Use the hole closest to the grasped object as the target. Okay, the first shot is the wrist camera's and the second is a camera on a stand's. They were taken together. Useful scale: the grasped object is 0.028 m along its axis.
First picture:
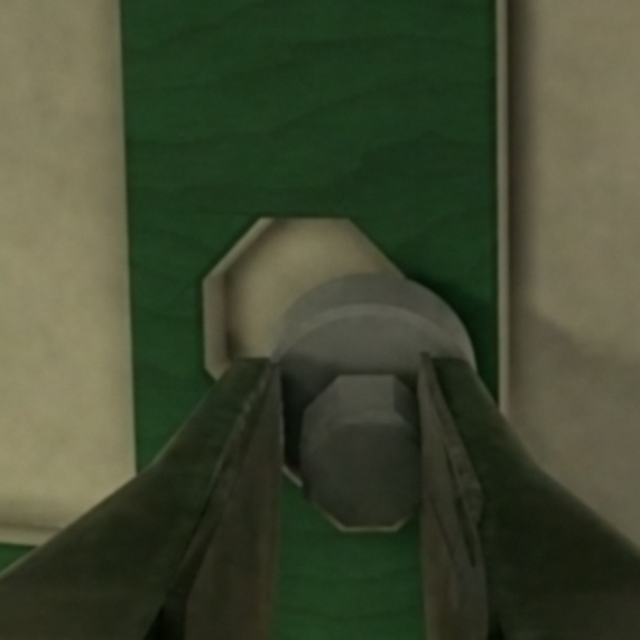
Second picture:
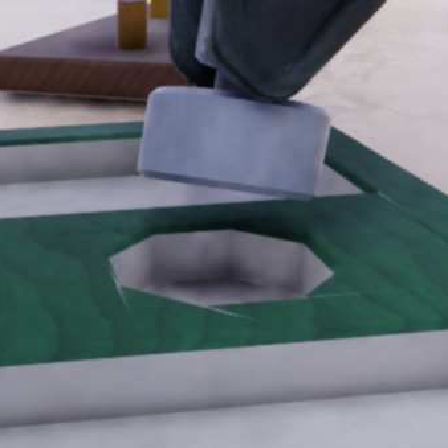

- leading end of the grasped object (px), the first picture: (369, 368)
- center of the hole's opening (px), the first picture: (304, 329)
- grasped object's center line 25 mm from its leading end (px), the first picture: (367, 462)
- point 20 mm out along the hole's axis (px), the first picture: (253, 358)
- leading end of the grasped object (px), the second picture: (224, 189)
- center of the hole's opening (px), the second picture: (218, 259)
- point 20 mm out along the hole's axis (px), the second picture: (225, 113)
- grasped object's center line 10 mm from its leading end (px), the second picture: (237, 118)
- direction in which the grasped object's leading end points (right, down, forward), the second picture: [-0.14, 0.96, 0.22]
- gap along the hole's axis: 6.7 mm
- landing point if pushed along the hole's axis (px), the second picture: (222, 232)
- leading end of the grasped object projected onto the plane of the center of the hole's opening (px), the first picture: (382, 358)
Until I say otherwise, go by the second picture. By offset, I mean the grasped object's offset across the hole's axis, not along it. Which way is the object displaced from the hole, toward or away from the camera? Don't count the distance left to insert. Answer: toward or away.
away
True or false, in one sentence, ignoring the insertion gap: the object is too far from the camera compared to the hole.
True, it is too far from the camera.
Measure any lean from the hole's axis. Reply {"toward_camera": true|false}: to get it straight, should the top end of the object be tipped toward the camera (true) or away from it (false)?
{"toward_camera": true}
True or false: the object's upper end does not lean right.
false
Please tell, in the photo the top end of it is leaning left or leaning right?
right
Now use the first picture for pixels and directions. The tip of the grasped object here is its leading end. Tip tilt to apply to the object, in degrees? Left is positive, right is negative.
-14°
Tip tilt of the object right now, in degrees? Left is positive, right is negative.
+14°
